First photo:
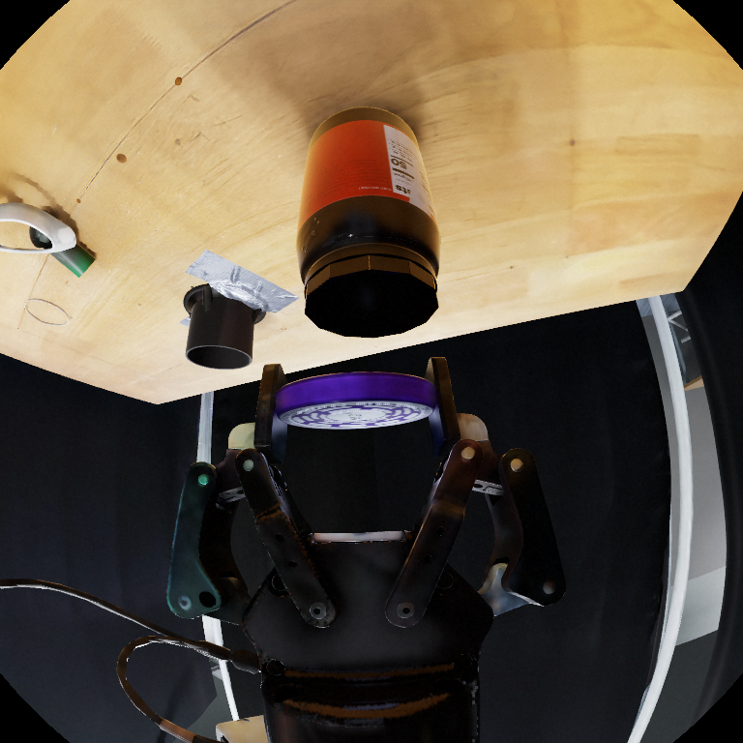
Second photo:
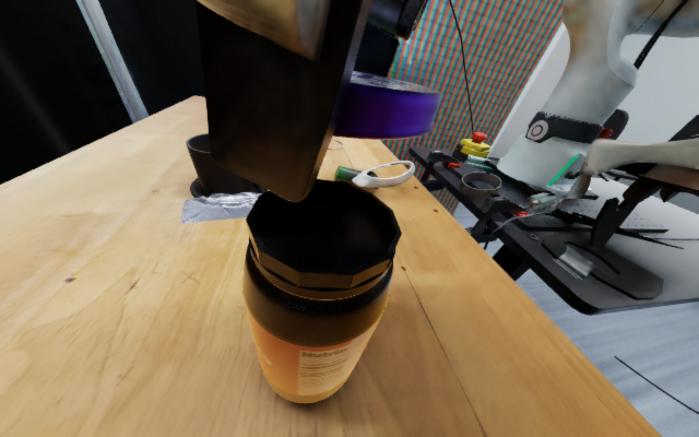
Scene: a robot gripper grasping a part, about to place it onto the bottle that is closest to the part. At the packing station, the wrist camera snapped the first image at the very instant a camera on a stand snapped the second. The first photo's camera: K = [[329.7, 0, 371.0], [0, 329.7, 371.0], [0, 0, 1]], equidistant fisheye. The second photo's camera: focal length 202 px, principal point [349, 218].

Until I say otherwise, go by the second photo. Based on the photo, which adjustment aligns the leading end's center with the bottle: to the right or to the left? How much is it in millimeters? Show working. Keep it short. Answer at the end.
Leading end at [330, 105], bottle at [328, 214]
Gap along the axis ≈ 36.9 mm
Pushed straight on, it lands at [320, 199]
Its miss has a component of 9.0 px to the left
Scale that way ≈ 2.4 px/mm
Offset = 9.0 / 2.4 = 3.8 mm
Answer: 3.8 mm right

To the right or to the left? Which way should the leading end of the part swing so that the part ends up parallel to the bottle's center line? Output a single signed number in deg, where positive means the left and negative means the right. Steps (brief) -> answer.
Leading end at [330, 105]
10 mm back along its center line: [333, 67]
If it were straight, that would be at [334, 68]
The difference has a component of 0.9 px to the left
At about 3.4 px/mm, that's 0.9 / 3.4 = 0.3 mm
Its rear end leans asin(0.3 / 10) = 2° that way, so its leading end points to the right
Answer: +2

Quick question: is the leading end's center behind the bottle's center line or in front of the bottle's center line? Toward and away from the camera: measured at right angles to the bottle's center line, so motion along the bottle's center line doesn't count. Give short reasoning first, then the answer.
The second photo: leading end at [330, 105], bottle at [328, 214]
The first photo: leading end at [355, 396], bottle at [372, 310]
Let g be the gap along the axis, d the offset away from the second photo's camera, and s the offset to the right in the second photo
s ≈ -3.7 mm
In the second photo it looks 35.5 mm out along the axis: 0.8 g + 0.6 d + 0.02 s = 35.5
In the first photo it looks -8.9 mm across the axis (right is positive): -0.97 d - 0.23 s = -8.9
Solving: g = 36.9 mm, d = 10.1 mm
Answer: behind

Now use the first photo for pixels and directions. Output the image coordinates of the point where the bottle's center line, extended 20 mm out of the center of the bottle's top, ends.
[374, 352]

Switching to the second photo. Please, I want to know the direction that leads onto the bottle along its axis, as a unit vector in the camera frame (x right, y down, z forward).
[-0.17, 0.78, 0.60]

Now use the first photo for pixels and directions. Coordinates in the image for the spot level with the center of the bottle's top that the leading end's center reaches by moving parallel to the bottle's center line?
[352, 317]
